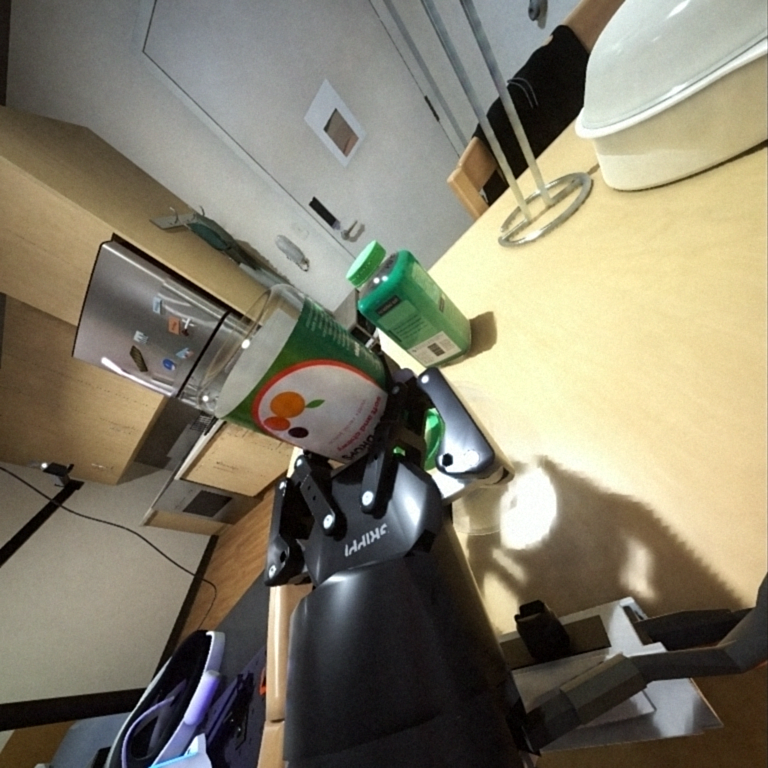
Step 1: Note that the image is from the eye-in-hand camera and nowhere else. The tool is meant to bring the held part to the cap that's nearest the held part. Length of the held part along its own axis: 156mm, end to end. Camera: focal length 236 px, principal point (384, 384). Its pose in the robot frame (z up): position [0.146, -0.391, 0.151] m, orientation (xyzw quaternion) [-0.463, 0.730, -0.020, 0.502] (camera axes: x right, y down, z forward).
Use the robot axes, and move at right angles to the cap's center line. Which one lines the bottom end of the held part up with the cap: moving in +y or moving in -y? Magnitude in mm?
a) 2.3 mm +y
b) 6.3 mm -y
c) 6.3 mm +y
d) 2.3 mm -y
d
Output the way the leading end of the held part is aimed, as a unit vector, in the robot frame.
[0.10, 0.09, -0.99]
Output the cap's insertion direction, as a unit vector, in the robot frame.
[0.00, 0.00, -1.00]
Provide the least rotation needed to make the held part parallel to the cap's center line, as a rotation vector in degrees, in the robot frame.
[-5, 6, 0]
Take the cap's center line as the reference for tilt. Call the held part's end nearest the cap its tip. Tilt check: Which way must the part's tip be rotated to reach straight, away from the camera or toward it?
The tip must be rotated 8° toward the camera.
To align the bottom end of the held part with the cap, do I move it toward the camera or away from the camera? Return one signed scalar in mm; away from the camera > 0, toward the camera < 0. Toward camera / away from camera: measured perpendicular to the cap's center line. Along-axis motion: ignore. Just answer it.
3.8
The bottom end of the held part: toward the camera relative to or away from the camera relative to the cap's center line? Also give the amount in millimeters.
3.8 mm toward
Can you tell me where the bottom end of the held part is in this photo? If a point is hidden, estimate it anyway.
(407, 438)
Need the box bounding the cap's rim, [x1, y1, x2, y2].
[395, 409, 440, 464]
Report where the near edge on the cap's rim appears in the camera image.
(435, 446)
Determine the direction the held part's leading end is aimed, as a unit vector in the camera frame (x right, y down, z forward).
[0.64, 0.48, 0.61]
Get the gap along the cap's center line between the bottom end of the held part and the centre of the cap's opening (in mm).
11.4
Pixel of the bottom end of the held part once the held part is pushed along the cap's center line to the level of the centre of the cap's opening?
(415, 442)
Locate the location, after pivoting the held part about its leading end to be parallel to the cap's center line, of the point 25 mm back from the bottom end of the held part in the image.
(388, 427)
